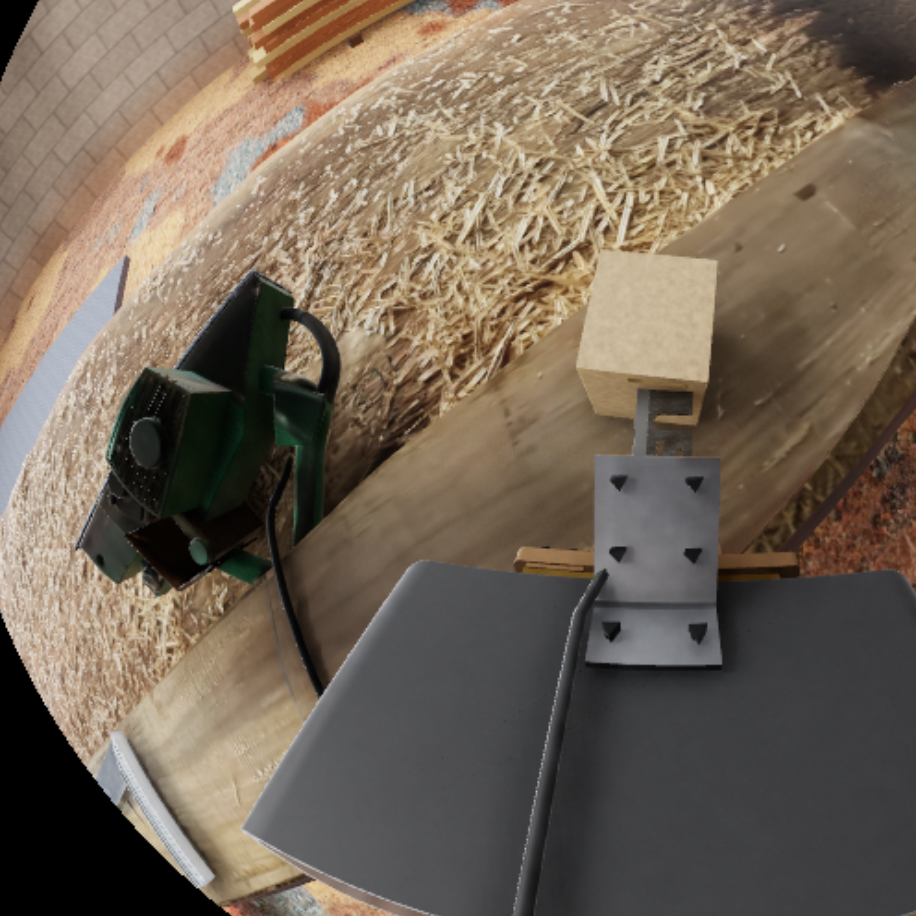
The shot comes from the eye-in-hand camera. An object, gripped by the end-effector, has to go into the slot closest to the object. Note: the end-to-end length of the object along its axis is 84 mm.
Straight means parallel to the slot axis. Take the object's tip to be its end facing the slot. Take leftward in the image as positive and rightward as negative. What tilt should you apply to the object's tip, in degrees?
-4°
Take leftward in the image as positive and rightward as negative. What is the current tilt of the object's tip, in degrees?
4°
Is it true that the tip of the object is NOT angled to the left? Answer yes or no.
no
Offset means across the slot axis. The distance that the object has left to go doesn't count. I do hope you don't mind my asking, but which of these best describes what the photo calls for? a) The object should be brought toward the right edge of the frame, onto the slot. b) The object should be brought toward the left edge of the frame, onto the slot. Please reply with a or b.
b
